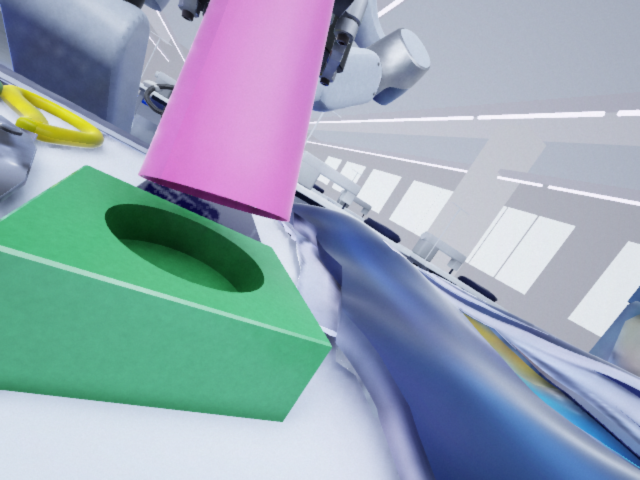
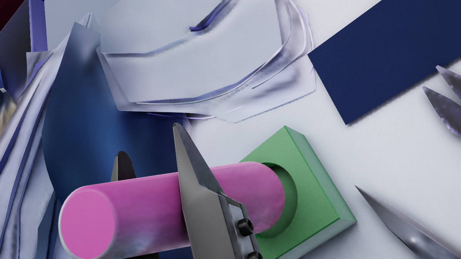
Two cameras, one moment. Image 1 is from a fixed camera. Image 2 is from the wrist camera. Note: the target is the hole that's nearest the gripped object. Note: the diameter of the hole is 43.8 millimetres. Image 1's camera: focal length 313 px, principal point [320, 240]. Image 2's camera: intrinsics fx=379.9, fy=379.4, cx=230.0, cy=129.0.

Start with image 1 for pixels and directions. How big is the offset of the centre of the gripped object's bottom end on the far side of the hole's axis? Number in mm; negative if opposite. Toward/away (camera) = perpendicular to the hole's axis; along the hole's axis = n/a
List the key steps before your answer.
Image 1: leading end at [219, 201], hole at [194, 245]
Image 2: leading end at [249, 197], hole at [263, 199]
Let g be the gap along the axis, d the offset away from image 1's camera, and s the offset to the right in image 1
s ≈ 0.1 mm
In image 1 it looks 13.5 mm out along the axis: 0.94 g + 0.34 d = 13.5
In image 2 it looks 0.2 mm across the axis (down is positive): 0.87 d + 0.5 s = 0.2
Solving: g = 14.3 mm, d = 0.2 mm
Answer: +0.2
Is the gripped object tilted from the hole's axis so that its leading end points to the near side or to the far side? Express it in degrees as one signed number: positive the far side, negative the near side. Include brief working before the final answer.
If it were straight, the gripped object would be seen about 79° from end-on
It's seen about 93° from end-on
Its back end leans 93 - 79 = 14° to the far side, so its leading end points to the near side
Answer: -14
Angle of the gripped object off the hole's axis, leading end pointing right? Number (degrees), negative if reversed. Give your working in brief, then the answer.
Leading end at [219, 201]
50 mm back along its center line: [270, 28]
If it were straight, that would be at [314, 28]
The difference has a component of 42.3 px left
At about 4.15 px/mm, that's 42.3 / 4.15 = 10.2 mm
Its back end leans asin(10.2 / 50) = 12° that way, so its leading end points right
Answer: +12
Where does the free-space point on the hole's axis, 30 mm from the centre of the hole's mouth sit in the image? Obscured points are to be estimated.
[246, 150]
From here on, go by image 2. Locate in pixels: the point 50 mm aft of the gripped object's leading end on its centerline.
[213, 203]
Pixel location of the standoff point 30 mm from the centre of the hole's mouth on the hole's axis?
[232, 193]
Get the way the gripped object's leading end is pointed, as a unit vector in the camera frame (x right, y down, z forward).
[0.36, 0.11, 0.93]
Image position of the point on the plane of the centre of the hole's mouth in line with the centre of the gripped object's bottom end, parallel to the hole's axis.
[263, 199]
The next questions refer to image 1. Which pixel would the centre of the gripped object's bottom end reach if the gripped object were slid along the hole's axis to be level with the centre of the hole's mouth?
[194, 245]
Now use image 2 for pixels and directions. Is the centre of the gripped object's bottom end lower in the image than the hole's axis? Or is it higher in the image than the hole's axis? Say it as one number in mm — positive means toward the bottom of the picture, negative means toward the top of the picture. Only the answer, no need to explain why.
+0.2
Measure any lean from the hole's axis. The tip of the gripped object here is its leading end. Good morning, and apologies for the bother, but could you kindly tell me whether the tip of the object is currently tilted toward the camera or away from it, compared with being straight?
Away
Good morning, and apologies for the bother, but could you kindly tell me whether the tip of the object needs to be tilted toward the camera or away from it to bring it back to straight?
Toward
